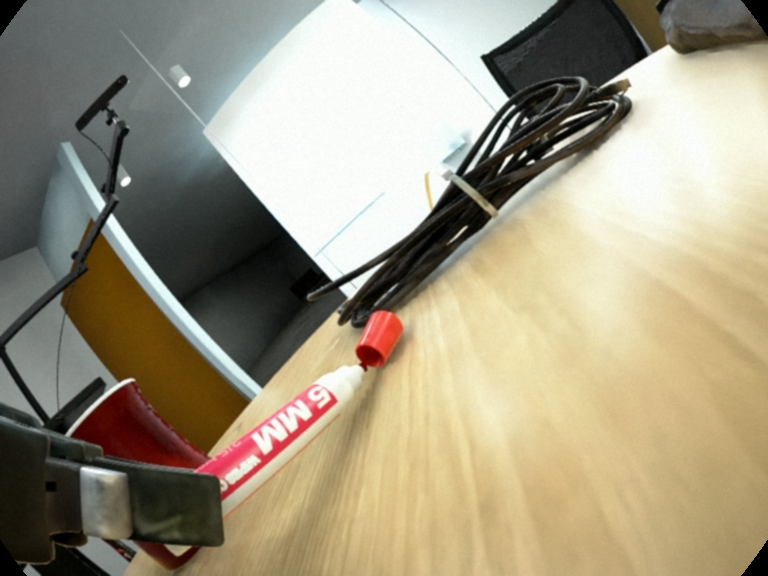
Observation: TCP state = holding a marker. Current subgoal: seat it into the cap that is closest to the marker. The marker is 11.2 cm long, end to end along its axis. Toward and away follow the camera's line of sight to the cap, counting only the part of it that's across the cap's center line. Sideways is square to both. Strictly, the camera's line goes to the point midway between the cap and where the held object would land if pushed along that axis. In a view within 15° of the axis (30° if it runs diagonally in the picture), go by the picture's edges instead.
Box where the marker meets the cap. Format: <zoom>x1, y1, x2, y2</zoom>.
<zoom>310, 310, 410, 410</zoom>
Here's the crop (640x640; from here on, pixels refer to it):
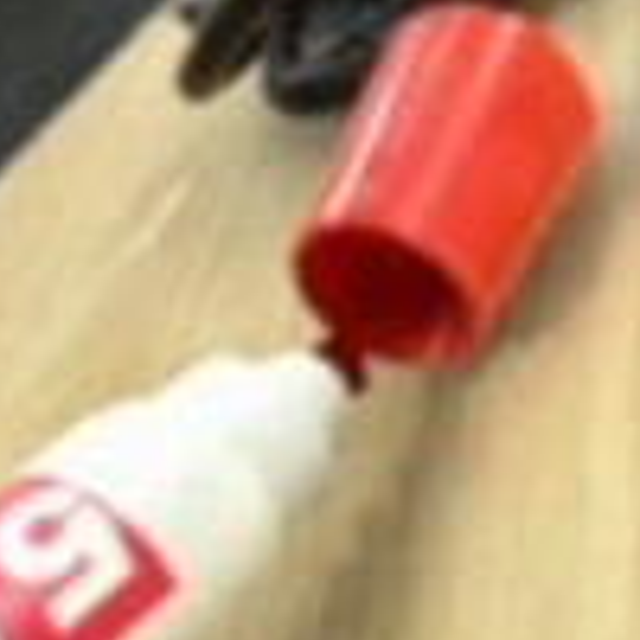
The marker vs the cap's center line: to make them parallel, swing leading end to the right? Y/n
No
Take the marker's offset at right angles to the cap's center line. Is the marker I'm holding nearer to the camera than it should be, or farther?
It's farther than it should be.
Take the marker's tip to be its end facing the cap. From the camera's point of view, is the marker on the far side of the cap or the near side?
The far side
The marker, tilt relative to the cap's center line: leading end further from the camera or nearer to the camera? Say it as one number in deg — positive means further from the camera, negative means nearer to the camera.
6
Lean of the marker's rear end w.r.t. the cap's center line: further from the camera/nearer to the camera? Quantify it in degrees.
Nearer, 6 degrees
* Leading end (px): (354, 344)
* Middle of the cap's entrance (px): (381, 297)
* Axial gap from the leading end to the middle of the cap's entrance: 1.7 mm
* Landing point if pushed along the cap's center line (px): (363, 327)
